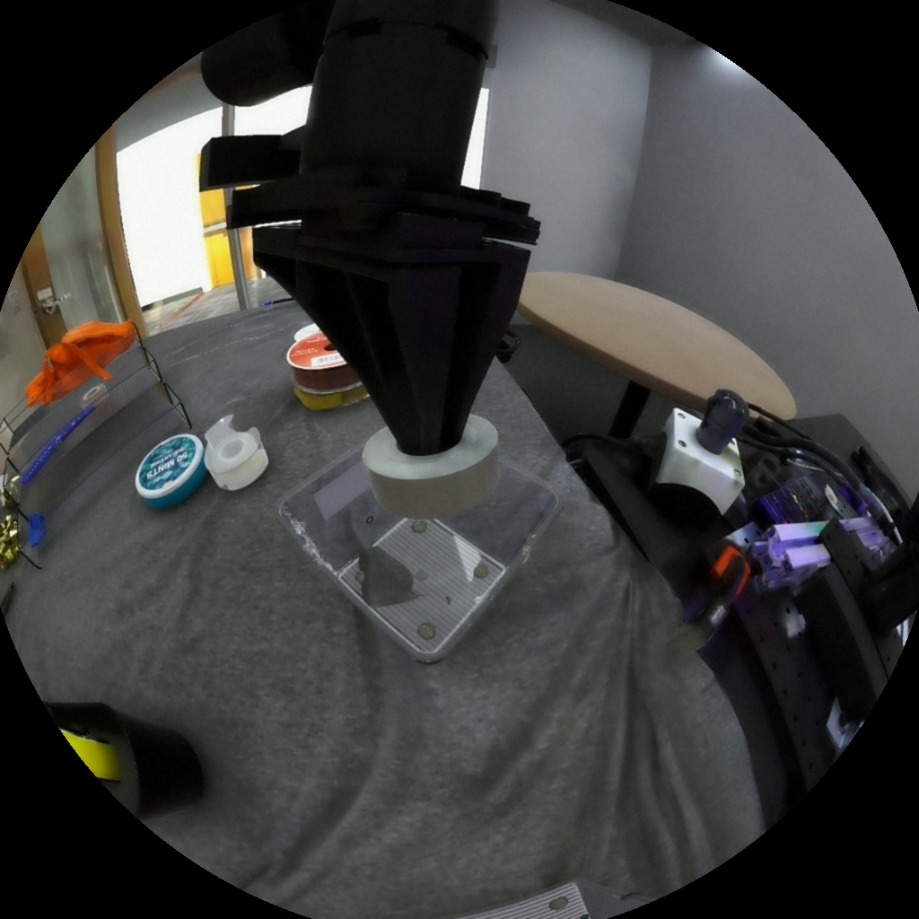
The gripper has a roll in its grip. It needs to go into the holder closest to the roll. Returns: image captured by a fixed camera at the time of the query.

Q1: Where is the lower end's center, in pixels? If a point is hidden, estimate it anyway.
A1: (435, 477)
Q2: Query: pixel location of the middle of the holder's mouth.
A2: (419, 503)
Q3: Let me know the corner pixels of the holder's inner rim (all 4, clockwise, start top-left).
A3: (272, 506), (415, 410), (564, 495), (431, 662)
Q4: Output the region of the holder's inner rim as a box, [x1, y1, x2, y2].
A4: [272, 410, 564, 662]
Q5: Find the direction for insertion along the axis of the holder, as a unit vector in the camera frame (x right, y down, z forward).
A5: [-0.07, 0.71, 0.70]
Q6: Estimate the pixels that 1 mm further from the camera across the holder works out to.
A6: 1.8
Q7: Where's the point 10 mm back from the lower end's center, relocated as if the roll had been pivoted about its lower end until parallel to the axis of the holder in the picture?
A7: (436, 460)
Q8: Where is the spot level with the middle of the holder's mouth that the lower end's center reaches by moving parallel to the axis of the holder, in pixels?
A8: (435, 494)
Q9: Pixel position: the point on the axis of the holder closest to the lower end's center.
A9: (418, 487)
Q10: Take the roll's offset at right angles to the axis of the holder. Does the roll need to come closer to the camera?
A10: Yes.
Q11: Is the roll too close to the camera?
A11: No.
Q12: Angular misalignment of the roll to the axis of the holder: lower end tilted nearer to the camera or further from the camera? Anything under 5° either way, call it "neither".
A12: Nearer
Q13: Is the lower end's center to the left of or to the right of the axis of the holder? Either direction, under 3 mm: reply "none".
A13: Right
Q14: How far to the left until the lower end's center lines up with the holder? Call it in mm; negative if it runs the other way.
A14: 7
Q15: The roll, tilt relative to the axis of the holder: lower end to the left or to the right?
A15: Right
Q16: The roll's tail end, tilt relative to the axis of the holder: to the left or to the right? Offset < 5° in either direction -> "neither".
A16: Left
